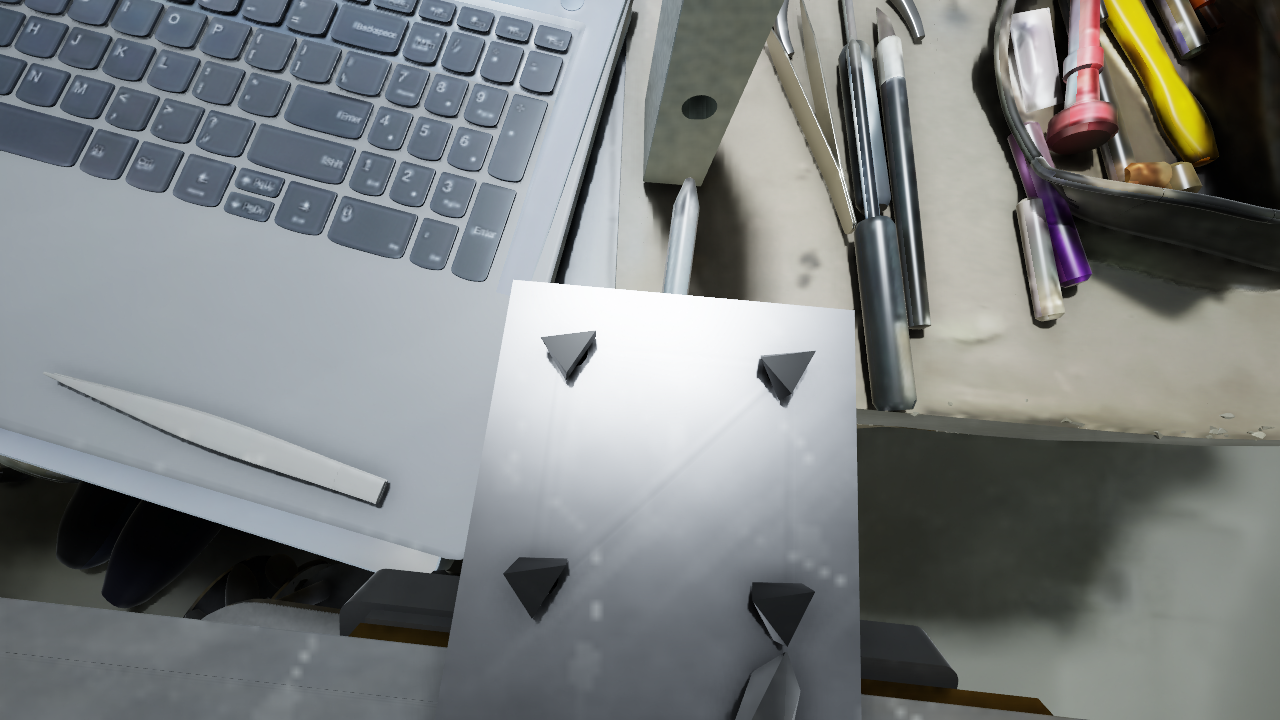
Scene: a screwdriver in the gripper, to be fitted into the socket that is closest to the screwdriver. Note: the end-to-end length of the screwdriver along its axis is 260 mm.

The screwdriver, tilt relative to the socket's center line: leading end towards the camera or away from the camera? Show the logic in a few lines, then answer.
Leading end at (690, 177)
30 mm back along its center line: (677, 275)
If it were straight, that would be at (690, 273)
The difference has a component of 3.6 px away from the camera
At about 1.21 px/mm, that's 3.6 / 1.21 = 3.0 mm
Its back end leans asin(3.0 / 30) = 6° that way, so its leading end points towards the camera
=> Towards
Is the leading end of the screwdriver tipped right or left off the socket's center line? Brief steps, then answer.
Leading end at (690, 177)
30 mm back along its center line: (677, 275)
If it were straight, that would be at (690, 273)
The difference has a component of 13.3 px left
At about 3.47 px/mm, that's 13.3 / 3.47 = 3.8 mm
Its back end leans asin(3.8 / 30) = 7° that way, so its leading end points right
=> Right
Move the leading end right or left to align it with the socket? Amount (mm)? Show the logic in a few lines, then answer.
Leading end at (690, 177), socket at (699, 108)
Gap along the axis ≈ 23.0 mm
Pushed straight in, it lands at (690, 107)
Its miss has a component of 8.6 px left
Scale that way ≈ 3.3 px/mm
Offset = 8.6 / 3.3 = 2.6 mm
=> Right, 2.6 mm
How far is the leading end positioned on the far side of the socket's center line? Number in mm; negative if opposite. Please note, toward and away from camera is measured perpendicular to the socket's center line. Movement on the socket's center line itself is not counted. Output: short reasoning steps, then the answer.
Leading end at (690, 177), socket at (699, 108)
Gap along the axis ≈ 23.0 mm
Pushed straight in, it lands at (690, 107)
Its miss has a component of 0.9 px towards the camera
Scale that way ≈ 2.26 px/mm
Offset = 0.9 / 2.26 = 0.4 mm
=> -0.4
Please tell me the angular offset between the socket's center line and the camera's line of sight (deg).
52 degrees
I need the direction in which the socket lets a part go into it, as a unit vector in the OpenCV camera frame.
[0.02, -0.98, 0.17]
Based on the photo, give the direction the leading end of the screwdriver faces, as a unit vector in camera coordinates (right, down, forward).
[0.14, -0.99, 0.06]
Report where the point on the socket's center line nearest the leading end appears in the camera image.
(699, 177)
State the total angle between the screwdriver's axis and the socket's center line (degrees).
9 degrees
